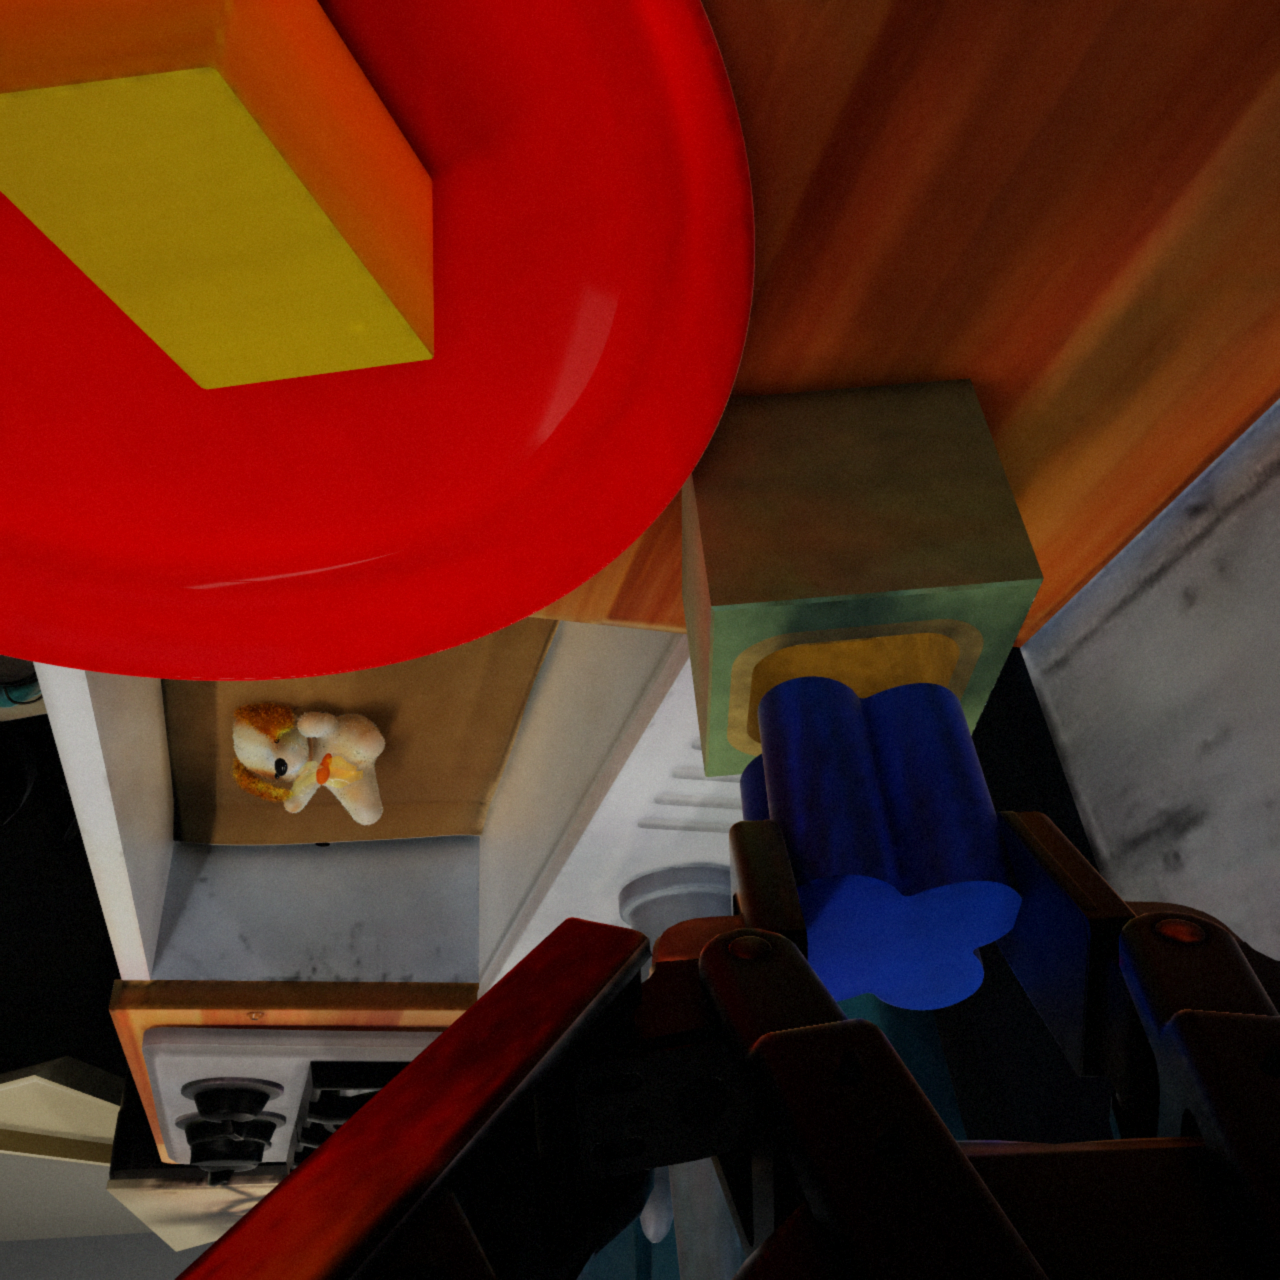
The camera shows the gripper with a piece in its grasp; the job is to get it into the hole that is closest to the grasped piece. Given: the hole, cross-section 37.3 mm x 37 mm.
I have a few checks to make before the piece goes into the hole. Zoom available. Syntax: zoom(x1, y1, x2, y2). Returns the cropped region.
zoom(530, 450, 1100, 1020)
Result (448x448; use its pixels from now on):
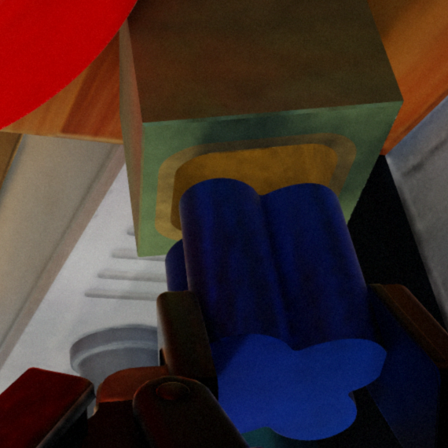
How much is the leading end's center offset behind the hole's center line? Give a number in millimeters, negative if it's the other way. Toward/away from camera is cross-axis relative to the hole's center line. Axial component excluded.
-2.4
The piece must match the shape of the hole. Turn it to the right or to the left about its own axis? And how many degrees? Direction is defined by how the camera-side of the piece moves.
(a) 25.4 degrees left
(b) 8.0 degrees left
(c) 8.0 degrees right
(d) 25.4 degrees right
b
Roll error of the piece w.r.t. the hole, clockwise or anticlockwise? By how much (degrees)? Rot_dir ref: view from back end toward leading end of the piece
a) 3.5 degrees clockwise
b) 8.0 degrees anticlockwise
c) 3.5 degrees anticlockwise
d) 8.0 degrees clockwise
d
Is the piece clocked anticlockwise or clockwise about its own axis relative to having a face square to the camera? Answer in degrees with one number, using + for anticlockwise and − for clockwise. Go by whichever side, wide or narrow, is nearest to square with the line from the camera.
-20.3
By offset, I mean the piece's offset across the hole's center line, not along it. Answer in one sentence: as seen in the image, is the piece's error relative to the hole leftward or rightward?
Its error is leftward.
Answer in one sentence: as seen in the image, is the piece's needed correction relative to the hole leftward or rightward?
Its needed correction is rightward.
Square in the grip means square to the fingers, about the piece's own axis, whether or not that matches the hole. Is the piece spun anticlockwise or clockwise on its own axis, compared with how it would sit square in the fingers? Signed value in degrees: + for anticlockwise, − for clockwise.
-8.8
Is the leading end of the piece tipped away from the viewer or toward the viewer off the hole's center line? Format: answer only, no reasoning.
Away
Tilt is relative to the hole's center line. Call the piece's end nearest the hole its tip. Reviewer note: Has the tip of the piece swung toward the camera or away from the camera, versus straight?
The tip has swung 14.3° away from the camera.
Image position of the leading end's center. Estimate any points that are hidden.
x=249, y=236
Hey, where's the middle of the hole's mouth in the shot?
x=250, y=192
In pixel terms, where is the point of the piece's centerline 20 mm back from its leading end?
x=263, y=308
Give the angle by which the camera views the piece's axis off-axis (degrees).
49.0
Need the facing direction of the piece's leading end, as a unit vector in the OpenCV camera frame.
[0.00, -0.67, 0.74]
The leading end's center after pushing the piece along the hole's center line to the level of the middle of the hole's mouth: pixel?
x=239, y=189
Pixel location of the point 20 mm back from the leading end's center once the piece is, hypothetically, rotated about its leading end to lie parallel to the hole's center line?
x=267, y=319
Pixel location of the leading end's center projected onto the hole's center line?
x=260, y=238
